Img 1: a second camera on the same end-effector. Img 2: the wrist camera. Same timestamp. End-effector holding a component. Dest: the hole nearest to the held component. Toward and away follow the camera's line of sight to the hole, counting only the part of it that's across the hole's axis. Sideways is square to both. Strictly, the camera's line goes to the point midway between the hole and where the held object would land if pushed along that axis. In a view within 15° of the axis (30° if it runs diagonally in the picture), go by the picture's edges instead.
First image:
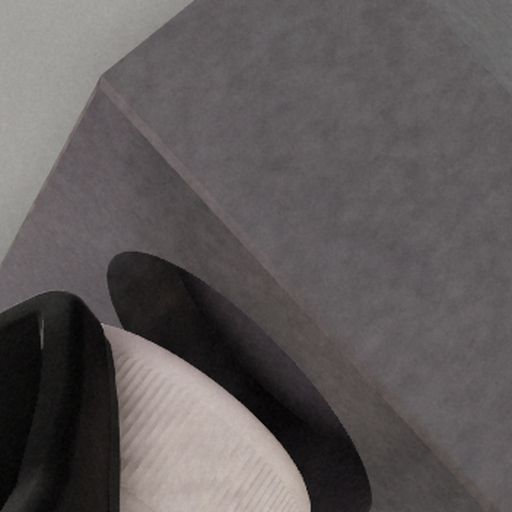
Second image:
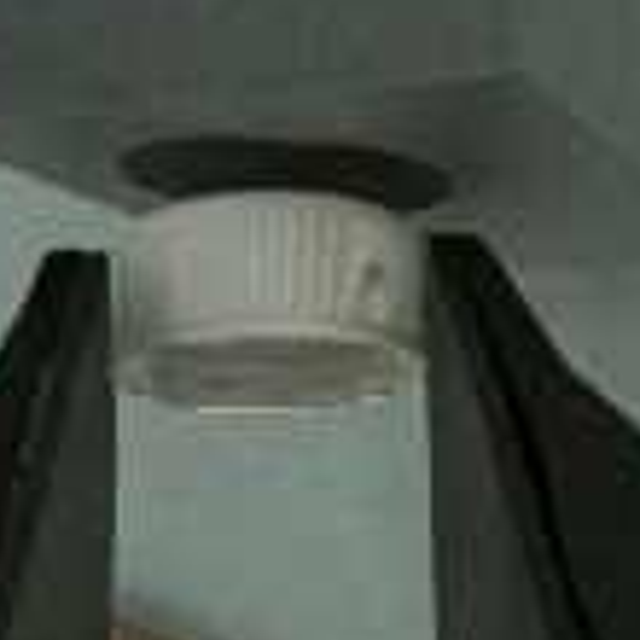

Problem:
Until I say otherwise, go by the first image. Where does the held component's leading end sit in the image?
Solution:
(182, 422)

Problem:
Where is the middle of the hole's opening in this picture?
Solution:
(232, 390)

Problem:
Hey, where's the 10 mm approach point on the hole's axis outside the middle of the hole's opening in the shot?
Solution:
(158, 463)

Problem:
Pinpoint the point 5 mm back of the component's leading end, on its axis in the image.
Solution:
(150, 465)

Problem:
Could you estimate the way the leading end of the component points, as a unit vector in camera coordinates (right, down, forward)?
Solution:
[0.56, -0.69, 0.46]

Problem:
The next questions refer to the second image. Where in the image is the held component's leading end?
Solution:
(266, 238)

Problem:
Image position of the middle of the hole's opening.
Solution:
(286, 180)

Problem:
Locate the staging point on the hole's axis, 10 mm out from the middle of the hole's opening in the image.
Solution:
(279, 280)

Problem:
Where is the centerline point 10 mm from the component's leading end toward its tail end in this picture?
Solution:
(268, 336)

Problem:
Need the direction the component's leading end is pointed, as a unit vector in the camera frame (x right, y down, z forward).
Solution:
[-0.02, -0.92, 0.40]

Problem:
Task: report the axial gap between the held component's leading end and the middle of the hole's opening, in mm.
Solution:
6 mm

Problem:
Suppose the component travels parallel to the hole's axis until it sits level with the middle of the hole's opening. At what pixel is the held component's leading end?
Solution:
(270, 178)

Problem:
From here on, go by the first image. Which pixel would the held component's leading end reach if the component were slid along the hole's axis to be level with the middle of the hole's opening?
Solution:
(226, 378)

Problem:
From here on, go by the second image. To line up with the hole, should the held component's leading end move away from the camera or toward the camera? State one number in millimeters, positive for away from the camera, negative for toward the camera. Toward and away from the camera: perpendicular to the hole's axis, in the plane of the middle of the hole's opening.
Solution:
0

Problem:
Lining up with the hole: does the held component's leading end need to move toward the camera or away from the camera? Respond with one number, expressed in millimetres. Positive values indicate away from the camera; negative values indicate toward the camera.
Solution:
0

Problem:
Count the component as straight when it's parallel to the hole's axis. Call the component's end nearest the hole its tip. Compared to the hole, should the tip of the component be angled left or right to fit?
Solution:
Right.

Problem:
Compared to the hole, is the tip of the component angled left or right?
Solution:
Left.

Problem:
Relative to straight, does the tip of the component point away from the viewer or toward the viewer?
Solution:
away

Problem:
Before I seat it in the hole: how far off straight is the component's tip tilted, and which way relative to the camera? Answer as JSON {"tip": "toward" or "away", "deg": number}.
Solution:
{"tip": "away", "deg": 8}

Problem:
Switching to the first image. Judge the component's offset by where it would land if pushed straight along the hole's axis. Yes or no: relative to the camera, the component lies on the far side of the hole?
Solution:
No

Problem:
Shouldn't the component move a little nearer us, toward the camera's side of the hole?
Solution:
No
